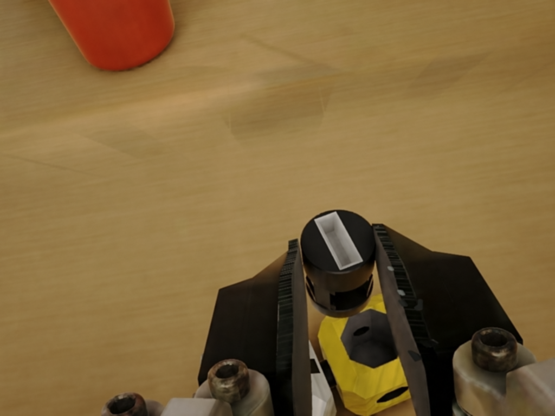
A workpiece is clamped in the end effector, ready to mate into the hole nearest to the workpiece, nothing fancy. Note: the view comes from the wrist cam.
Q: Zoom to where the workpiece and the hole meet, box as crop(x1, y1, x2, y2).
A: crop(180, 200, 390, 410)
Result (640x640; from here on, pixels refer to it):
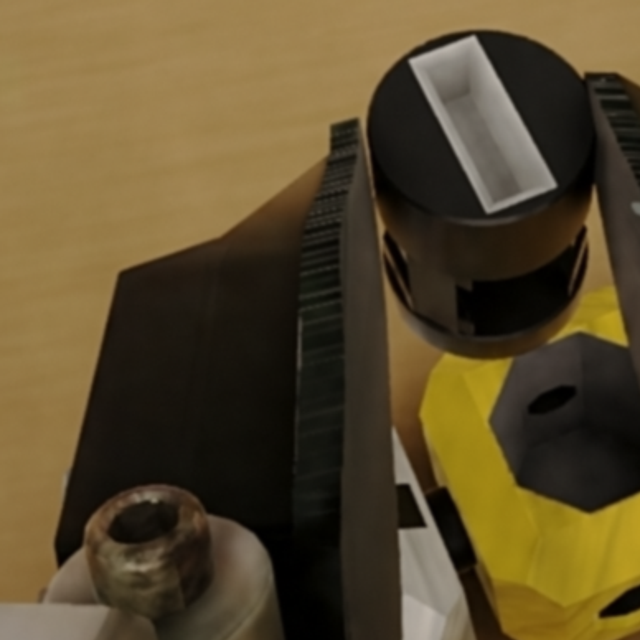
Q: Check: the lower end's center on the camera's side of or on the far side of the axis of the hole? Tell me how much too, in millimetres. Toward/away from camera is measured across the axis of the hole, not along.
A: 0.7 mm to the far side
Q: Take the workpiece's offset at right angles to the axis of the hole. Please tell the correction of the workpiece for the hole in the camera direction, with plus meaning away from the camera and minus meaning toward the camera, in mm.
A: -0.7 mm
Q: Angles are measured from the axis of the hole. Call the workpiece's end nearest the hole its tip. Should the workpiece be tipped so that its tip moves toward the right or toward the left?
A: Its tip should move toward the right.
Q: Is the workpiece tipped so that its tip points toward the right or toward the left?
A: Its tip points toward the left.
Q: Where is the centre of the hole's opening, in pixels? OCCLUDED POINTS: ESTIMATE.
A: (584, 417)
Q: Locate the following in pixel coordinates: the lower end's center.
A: (485, 277)
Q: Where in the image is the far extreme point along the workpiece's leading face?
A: (478, 193)
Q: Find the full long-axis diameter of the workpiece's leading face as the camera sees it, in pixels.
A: 194
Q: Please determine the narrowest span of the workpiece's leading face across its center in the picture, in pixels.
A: 173
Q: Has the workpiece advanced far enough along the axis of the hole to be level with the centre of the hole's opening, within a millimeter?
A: no
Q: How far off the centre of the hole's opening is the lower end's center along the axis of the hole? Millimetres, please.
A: 30.4 mm
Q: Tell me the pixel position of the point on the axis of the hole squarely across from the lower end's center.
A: (576, 277)
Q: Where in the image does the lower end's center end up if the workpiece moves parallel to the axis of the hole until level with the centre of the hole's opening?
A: (506, 416)
